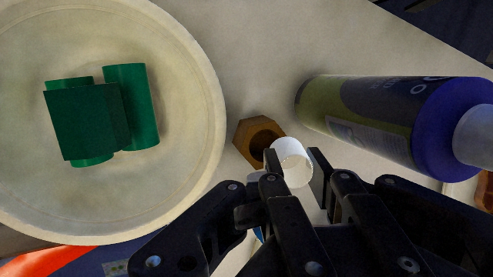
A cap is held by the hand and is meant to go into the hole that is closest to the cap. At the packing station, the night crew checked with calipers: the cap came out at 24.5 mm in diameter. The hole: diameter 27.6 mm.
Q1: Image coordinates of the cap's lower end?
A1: (285, 153)
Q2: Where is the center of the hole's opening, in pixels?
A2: (265, 146)
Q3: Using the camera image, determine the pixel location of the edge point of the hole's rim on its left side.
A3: (248, 147)
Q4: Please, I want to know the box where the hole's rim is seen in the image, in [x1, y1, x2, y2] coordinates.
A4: [249, 129, 281, 162]
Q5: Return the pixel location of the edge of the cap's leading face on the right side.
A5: (303, 153)
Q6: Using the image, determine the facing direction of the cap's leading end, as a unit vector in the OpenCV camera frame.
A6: [-0.04, -0.28, 0.96]
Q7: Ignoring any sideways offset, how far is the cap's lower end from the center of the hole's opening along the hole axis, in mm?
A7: 35 mm
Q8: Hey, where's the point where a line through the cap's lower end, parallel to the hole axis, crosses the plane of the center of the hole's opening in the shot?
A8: (269, 141)
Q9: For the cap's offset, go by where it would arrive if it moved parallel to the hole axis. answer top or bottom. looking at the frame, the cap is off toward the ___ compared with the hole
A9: top
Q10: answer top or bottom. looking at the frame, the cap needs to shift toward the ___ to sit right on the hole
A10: bottom
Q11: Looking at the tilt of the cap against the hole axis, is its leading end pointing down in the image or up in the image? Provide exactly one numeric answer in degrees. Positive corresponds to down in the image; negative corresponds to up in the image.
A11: -2
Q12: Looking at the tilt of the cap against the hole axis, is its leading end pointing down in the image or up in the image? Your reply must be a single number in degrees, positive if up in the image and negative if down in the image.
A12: 2
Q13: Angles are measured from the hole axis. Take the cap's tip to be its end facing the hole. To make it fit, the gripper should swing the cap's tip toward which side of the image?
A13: Left
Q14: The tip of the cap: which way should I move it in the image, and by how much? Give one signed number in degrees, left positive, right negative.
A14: 13°
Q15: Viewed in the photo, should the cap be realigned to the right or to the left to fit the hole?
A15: Left
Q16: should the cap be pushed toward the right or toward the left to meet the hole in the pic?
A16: toward the left
